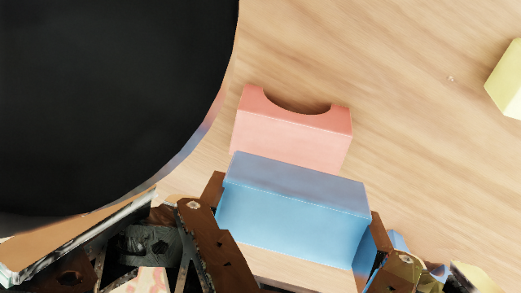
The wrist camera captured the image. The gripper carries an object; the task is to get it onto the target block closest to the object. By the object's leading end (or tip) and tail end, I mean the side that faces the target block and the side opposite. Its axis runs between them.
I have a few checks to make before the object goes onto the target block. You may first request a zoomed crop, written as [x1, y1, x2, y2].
[190, 50, 430, 290]
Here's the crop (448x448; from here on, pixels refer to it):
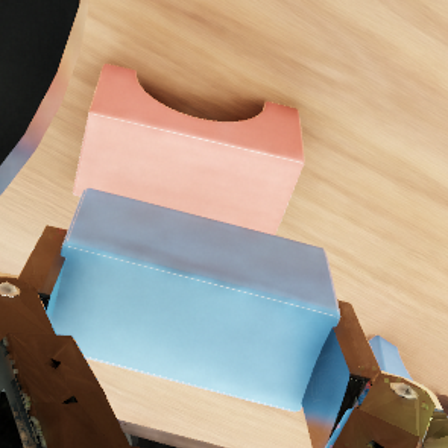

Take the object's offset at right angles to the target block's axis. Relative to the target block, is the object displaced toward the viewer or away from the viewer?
Away from the viewer

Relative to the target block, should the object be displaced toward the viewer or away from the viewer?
Toward the viewer

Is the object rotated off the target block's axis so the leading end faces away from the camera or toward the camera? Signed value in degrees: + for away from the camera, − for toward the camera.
9

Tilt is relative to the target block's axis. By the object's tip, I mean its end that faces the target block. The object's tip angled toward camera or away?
away

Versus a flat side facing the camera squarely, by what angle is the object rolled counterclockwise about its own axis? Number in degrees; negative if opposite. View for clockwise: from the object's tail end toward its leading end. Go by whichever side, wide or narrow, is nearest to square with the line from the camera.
-11

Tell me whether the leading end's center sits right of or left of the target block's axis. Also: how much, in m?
right, 0.0031 m

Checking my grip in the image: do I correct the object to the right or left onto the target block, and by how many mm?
Left, 3.1 mm

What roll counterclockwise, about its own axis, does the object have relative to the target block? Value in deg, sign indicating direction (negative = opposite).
-1

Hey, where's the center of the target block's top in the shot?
(185, 179)

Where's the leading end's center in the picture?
(191, 264)

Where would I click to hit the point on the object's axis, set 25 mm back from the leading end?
(185, 323)

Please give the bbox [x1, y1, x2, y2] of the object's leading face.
[62, 184, 328, 339]

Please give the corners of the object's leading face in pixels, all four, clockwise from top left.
(84, 184), (328, 246), (291, 339), (62, 280)

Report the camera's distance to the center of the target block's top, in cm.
22.7 cm

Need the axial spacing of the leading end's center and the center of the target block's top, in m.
0.0331 m

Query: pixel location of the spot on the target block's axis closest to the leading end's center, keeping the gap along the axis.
(178, 255)

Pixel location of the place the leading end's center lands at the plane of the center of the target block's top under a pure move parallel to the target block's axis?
(196, 187)
